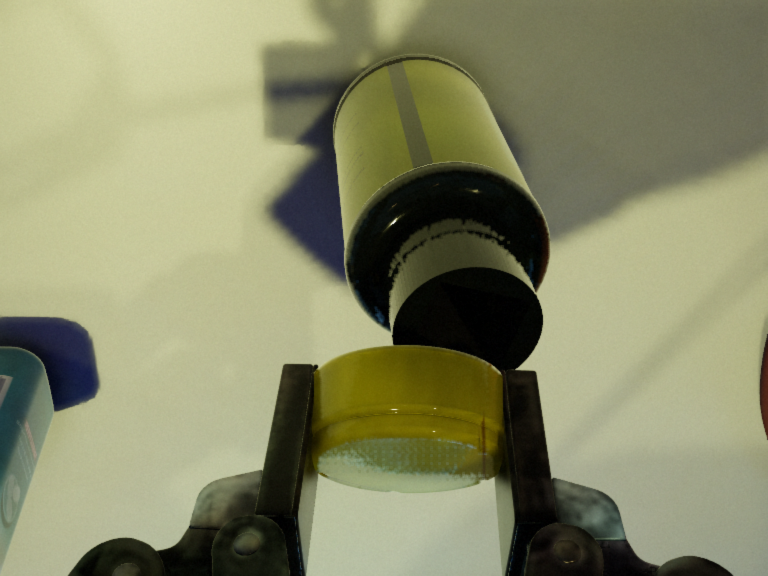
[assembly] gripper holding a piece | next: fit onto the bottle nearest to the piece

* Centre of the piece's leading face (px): [407, 386]
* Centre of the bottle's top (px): [467, 330]
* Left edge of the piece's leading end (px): [313, 389]
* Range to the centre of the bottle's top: 17.9 cm
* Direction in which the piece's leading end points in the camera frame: [0.02, -0.87, 0.49]
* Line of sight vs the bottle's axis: 39°
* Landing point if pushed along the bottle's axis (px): [402, 354]

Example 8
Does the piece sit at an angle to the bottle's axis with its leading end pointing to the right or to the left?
Right

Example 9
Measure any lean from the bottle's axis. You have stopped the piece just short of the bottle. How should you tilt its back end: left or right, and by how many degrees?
Right, 11°

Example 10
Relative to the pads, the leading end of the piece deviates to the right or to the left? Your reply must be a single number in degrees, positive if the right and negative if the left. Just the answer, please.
-1

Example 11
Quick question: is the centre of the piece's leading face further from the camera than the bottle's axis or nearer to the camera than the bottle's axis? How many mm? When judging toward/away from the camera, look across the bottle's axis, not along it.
2.7 mm further

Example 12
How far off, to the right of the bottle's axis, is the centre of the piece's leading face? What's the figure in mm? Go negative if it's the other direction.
-14.9

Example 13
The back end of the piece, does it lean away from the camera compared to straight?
Yes

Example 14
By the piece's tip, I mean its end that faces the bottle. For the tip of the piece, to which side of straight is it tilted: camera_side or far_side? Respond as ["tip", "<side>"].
["tip", "camera_side"]
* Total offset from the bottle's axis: 15.1 mm
